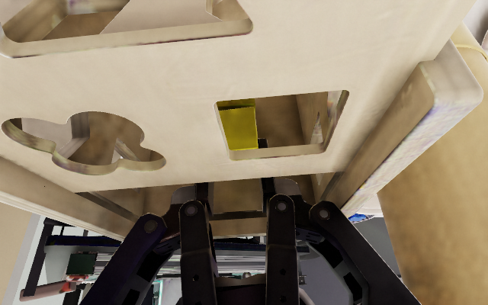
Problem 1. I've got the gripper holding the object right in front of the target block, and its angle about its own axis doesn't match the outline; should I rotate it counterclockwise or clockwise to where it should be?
Rotate it 5.8° clockwise.
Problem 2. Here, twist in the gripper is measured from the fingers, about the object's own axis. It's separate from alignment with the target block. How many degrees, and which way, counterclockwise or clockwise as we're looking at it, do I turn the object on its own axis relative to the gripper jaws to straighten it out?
5.7 degrees clockwise
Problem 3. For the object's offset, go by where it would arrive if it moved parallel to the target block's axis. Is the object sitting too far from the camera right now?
No
